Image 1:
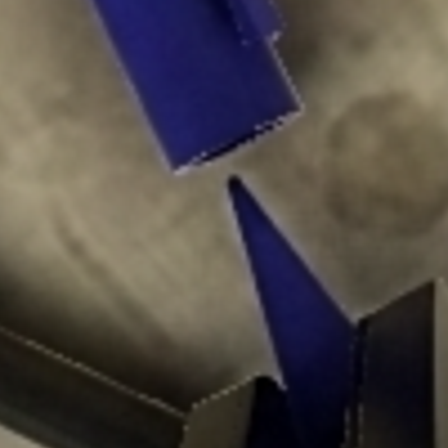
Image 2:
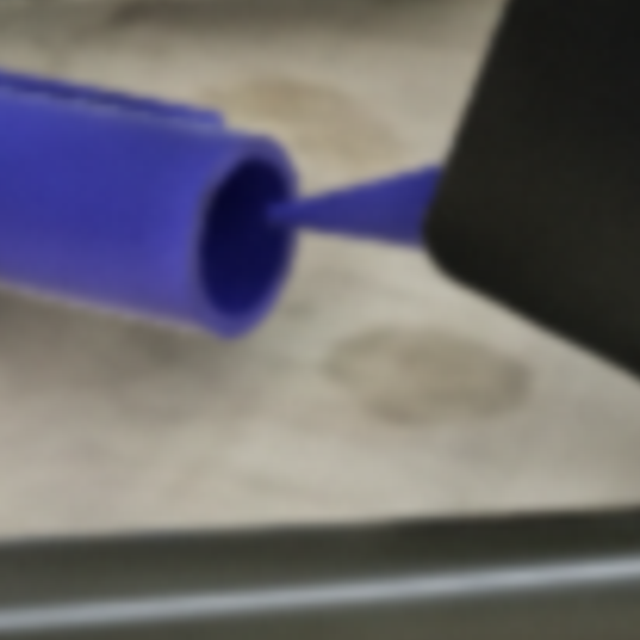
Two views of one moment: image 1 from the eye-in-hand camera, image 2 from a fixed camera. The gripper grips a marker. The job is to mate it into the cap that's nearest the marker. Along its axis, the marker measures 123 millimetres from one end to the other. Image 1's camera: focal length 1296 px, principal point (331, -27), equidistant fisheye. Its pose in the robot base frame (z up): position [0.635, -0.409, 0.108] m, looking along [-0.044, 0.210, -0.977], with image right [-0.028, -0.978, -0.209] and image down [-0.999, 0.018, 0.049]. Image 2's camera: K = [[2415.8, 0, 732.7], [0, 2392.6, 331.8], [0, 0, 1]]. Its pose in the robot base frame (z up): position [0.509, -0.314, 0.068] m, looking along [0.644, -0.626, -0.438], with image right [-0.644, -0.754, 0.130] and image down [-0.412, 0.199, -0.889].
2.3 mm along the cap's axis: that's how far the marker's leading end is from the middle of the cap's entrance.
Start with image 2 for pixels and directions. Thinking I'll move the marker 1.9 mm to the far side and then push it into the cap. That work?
Not yet. Swing the marker's rear end 12° toward the bottom of the picture, pivoting on its leading end. Then make that move, and slide it straight in.
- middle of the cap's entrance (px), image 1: (239, 142)
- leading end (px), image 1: (230, 177)
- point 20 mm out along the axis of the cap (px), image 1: (351, 366)
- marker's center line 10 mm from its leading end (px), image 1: (288, 289)
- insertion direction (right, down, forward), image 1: [-0.45, -0.88, 0.15]
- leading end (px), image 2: (268, 216)
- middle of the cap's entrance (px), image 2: (246, 237)
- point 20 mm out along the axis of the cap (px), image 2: (565, 302)
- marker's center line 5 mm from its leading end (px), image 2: (348, 213)
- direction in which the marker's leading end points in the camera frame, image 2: [-0.94, 0.02, 0.33]
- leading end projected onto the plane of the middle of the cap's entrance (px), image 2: (233, 209)
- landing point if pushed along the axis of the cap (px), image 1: (218, 151)
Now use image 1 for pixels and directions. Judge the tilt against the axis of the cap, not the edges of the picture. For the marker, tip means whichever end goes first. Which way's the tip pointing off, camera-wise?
Away from the camera.
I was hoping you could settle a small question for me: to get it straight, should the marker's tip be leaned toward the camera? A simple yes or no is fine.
Yes
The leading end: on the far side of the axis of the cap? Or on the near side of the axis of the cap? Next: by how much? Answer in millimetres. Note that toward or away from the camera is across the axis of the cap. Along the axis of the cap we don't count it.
1.6 mm to the near side
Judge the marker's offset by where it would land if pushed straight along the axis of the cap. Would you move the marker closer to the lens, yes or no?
No
